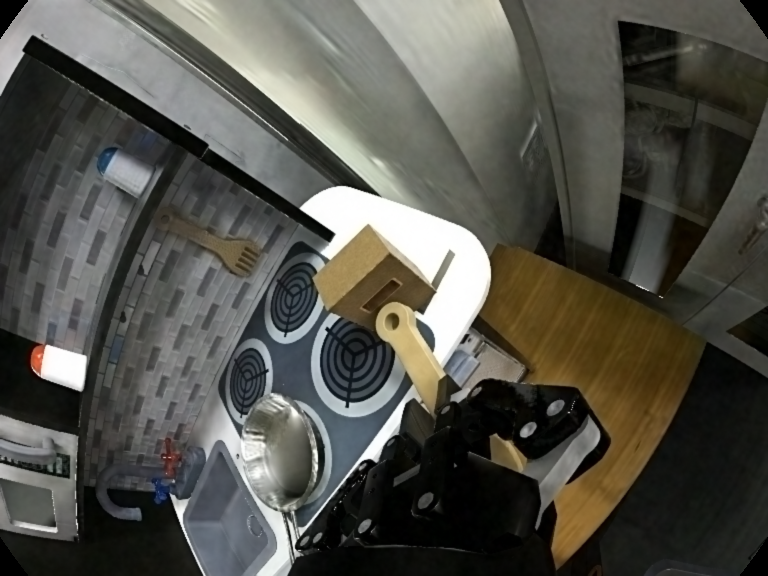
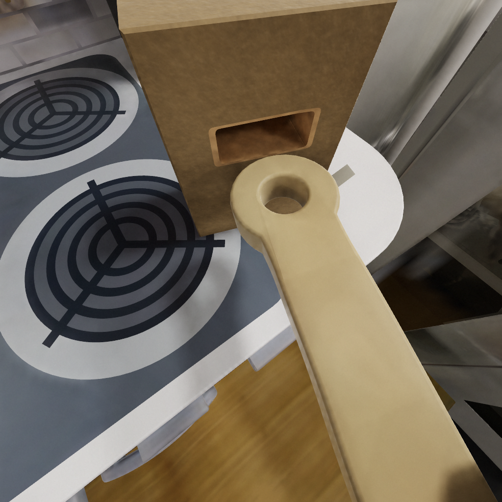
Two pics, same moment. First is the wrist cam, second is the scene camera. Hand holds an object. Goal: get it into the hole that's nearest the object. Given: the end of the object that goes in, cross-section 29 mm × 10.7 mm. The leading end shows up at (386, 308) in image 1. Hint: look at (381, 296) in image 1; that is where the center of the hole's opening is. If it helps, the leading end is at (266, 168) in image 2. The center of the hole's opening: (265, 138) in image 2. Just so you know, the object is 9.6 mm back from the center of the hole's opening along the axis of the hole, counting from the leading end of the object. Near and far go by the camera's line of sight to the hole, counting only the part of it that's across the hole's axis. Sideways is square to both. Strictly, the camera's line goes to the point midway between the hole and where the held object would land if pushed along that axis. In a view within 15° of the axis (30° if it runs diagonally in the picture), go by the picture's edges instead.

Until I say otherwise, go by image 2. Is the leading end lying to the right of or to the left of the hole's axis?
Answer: left

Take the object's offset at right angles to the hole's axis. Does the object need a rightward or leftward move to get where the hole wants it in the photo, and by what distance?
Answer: Rightward, 4 mm

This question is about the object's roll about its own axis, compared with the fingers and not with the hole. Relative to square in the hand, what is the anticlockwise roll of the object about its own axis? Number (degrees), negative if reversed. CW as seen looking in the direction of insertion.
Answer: 3.7

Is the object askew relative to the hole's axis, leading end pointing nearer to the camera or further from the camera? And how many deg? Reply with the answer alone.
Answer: further, 1.4°

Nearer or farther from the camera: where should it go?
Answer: nearer

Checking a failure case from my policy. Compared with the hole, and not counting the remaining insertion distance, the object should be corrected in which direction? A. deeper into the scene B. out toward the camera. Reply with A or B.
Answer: B

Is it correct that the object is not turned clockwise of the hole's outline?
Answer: Yes

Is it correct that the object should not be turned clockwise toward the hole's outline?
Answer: No

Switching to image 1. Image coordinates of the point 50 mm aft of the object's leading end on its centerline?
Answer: (418, 362)

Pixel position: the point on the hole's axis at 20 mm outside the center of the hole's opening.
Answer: (393, 315)

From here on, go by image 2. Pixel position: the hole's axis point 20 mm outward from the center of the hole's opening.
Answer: (287, 184)

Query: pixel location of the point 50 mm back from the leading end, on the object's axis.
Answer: (337, 329)

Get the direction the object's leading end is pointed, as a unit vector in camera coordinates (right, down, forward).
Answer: [-0.27, -0.85, 0.44]

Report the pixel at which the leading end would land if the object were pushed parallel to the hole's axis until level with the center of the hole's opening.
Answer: (257, 147)

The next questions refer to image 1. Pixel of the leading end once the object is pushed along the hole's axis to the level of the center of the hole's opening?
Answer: (380, 299)
